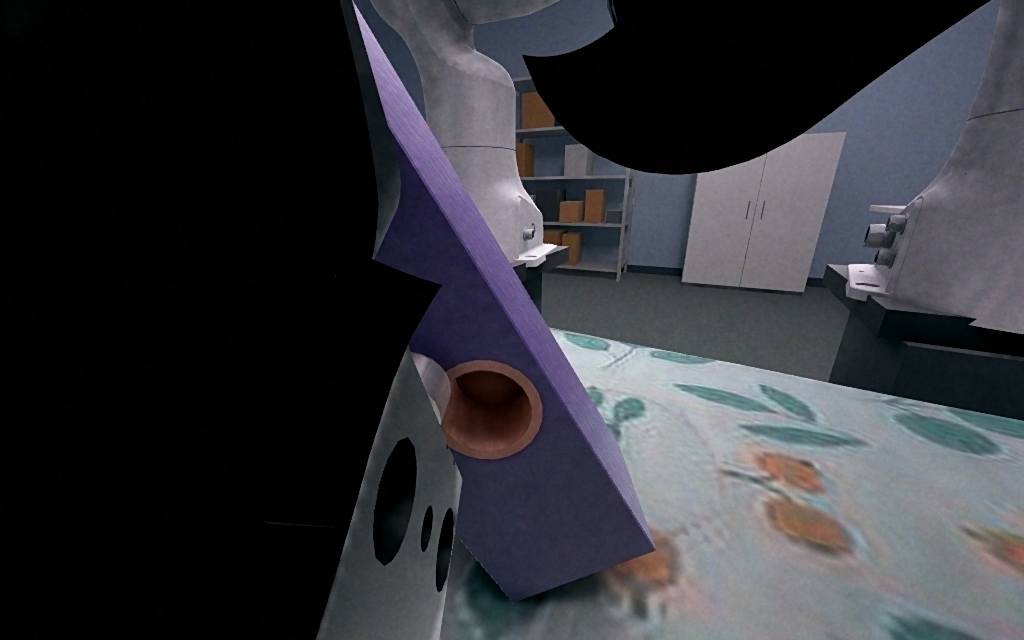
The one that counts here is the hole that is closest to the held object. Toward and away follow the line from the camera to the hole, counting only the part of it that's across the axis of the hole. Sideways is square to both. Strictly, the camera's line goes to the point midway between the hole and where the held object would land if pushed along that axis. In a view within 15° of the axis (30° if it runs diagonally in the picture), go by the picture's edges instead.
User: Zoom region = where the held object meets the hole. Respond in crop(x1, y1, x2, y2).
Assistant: crop(220, 210, 570, 560)
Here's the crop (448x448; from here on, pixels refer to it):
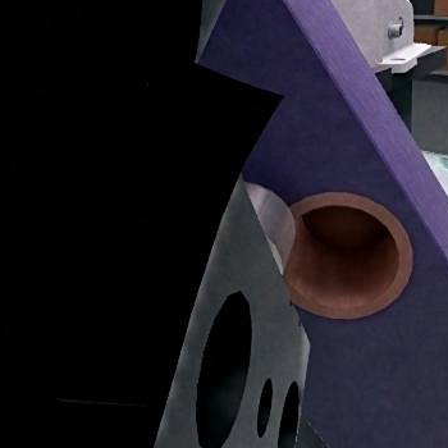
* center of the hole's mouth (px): [339, 258]
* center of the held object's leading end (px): [247, 222]
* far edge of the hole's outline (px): [319, 304]
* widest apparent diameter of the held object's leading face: 102 px
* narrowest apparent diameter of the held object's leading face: 79 px
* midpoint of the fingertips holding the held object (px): [90, 433]
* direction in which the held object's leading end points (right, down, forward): [0.07, -0.44, 0.89]
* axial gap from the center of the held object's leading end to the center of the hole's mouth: 1 mm
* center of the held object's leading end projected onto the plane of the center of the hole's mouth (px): [249, 218]
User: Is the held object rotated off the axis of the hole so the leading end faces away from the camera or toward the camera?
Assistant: toward
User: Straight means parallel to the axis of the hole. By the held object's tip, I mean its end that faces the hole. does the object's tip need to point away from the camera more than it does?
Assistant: yes
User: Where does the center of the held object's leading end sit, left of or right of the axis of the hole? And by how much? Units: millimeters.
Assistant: 17 mm left
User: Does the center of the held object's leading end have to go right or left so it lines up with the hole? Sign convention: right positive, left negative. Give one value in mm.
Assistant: 17
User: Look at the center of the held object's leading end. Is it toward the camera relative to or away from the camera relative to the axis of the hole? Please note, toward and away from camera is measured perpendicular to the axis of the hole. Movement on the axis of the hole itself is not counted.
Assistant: toward
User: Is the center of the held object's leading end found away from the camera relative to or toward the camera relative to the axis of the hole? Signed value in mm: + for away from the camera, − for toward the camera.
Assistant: -2
